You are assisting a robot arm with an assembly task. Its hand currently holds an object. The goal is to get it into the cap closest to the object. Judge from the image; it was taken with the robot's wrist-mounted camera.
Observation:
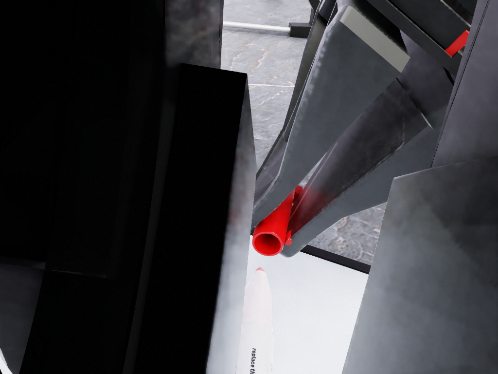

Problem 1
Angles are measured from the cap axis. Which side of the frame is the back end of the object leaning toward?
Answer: Right
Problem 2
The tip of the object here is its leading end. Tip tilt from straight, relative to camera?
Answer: 12° away from the camera.
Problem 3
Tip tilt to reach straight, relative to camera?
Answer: 12° toward the camera.
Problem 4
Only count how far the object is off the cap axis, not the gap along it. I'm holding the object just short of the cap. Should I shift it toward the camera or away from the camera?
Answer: I should shift it away from the camera.
